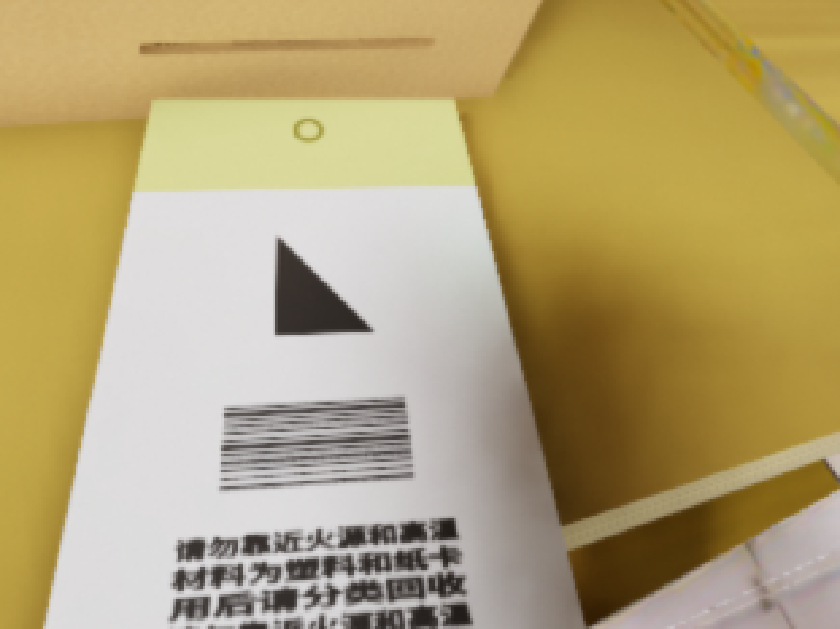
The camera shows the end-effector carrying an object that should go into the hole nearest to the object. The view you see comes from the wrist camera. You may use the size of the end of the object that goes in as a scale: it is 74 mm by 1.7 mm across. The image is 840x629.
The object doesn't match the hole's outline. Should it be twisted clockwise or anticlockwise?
clockwise
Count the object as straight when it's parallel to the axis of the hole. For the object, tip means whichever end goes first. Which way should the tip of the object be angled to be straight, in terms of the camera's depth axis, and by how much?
Toward the camera, 3°
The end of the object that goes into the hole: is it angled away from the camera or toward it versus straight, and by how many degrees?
Away from the camera, 3°
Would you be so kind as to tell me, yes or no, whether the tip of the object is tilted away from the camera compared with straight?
Yes
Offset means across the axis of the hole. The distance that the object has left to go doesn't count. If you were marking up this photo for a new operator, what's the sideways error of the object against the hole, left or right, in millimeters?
Left, 2.3 mm
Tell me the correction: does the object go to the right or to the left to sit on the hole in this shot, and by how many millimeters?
To the right, 2.3 millimeters
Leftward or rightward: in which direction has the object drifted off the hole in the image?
Leftward
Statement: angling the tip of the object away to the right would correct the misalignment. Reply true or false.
false
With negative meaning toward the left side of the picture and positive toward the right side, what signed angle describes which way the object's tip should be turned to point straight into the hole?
-12°
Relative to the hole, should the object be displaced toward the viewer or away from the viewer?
Toward the viewer
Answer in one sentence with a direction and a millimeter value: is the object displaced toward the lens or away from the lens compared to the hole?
It is displaced 8.9 mm away from the lens.
